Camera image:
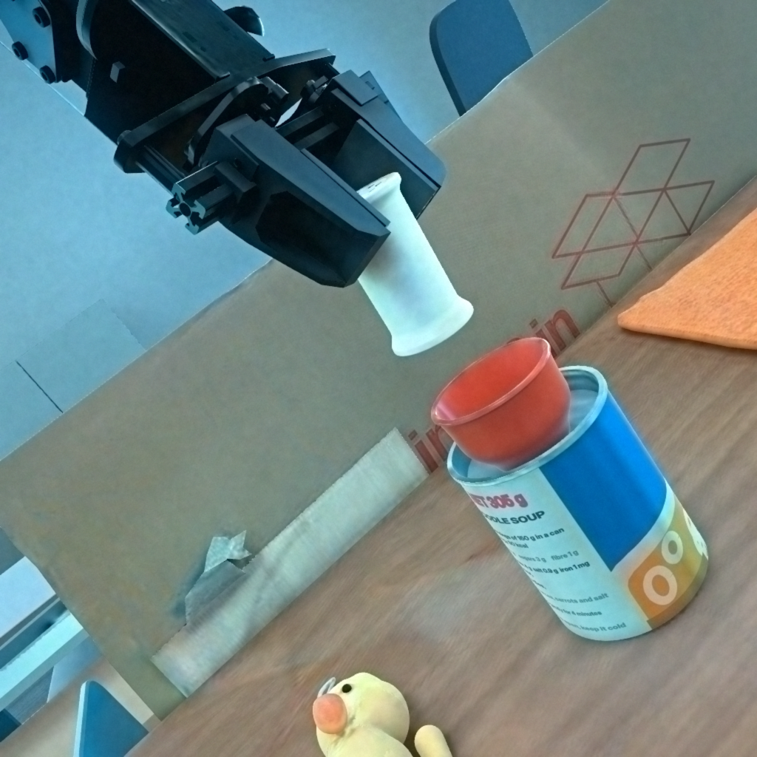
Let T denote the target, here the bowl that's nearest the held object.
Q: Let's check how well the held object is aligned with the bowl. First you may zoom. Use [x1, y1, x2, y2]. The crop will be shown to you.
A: [300, 230, 590, 520]
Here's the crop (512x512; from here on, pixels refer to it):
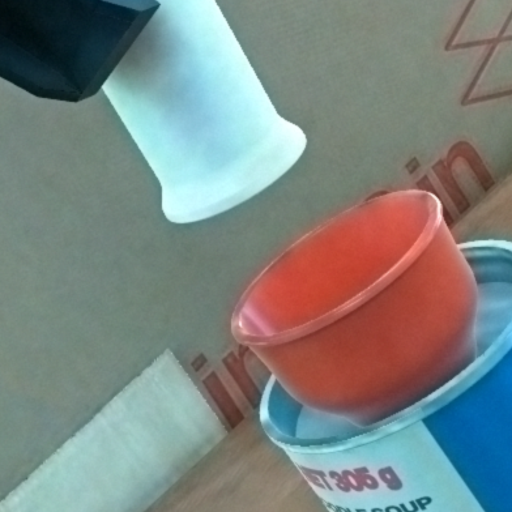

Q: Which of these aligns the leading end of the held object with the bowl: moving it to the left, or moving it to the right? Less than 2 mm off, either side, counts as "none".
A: Right

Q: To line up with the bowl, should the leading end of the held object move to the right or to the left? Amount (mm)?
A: 5.5 mm right

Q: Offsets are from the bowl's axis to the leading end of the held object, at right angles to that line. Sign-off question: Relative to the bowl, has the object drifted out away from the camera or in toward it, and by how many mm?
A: In toward the camera, 5.8 mm

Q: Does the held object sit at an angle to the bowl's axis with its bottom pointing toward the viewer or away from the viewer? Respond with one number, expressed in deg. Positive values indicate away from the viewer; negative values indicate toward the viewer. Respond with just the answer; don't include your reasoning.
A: +4

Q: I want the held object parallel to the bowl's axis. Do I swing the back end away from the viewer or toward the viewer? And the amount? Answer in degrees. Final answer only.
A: 4° away

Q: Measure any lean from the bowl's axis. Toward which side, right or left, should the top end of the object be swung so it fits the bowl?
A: left

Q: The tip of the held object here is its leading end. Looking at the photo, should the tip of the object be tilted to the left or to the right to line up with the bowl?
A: To the right.
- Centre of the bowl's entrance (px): [330, 262]
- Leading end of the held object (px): [235, 177]
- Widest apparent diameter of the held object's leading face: 160 px
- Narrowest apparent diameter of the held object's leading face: 50 px
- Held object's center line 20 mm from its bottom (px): [181, 85]
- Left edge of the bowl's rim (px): [239, 324]
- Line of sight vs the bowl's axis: 70°
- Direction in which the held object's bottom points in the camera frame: [0.51, 0.80, 0.33]
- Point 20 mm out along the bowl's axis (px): [273, 180]
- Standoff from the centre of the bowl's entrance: 26.1 mm
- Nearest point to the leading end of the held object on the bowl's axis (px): [256, 154]
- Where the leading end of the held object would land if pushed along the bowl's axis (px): [312, 287]
